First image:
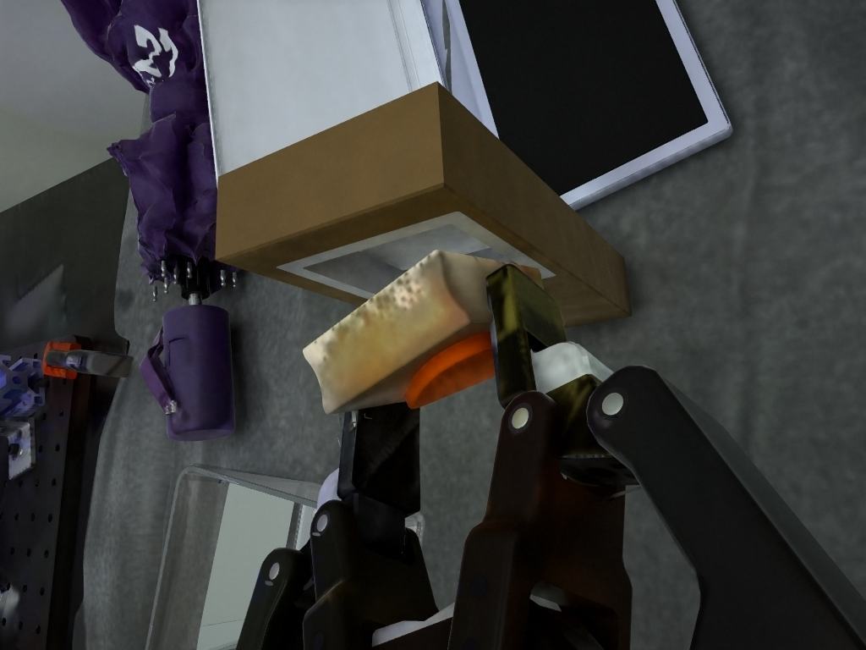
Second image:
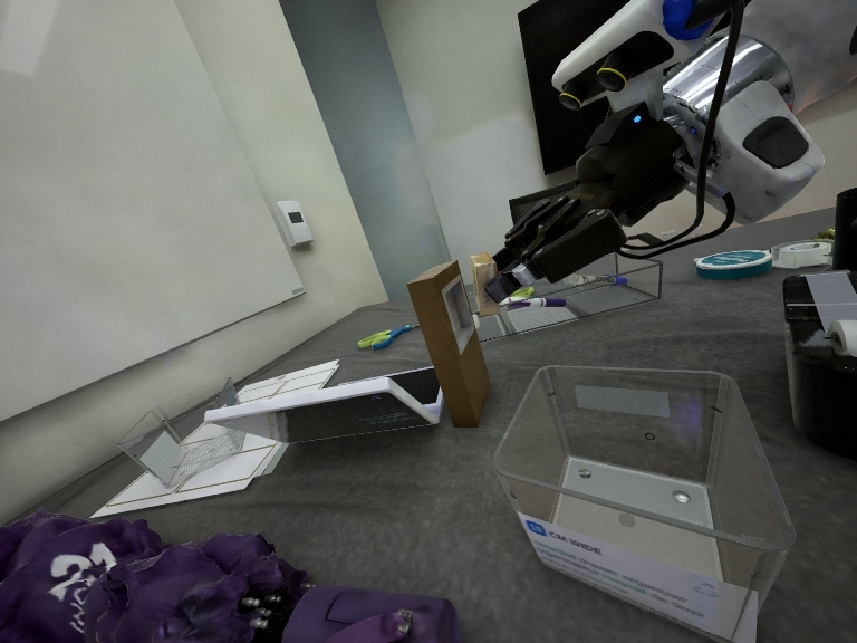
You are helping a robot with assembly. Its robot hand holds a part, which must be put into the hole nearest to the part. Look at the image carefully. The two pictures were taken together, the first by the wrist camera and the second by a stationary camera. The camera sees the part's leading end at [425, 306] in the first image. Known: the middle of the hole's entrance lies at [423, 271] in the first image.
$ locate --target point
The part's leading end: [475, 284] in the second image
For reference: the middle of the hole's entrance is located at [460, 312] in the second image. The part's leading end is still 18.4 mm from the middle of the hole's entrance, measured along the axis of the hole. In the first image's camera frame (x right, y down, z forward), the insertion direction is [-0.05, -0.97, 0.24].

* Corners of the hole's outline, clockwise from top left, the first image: [301, 268], [451, 223], [535, 274], [404, 305]
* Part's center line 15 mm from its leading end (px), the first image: [447, 356]
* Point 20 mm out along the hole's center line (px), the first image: [427, 333]
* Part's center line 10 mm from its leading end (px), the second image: [485, 283]
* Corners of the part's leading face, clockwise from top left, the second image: [470, 254], [475, 266], [481, 317], [475, 299]
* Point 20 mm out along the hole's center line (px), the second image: [479, 308]
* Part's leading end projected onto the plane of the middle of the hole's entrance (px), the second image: [458, 288]
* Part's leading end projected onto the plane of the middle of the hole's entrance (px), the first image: [421, 241]

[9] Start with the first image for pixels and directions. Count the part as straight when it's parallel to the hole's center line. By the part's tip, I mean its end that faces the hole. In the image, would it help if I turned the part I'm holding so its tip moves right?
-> Yes

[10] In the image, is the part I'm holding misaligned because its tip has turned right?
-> No

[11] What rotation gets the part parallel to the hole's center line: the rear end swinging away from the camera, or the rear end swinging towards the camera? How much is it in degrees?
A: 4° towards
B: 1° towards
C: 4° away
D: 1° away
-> C

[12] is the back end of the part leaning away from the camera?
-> no

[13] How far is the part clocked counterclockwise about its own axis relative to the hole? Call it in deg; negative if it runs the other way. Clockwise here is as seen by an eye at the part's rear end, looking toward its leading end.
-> 6

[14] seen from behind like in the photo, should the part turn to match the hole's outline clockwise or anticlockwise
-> clockwise

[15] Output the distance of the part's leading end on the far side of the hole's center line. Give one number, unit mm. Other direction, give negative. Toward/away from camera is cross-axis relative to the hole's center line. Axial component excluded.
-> -25.1

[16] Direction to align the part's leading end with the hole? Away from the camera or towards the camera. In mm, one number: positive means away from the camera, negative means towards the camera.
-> 25.1
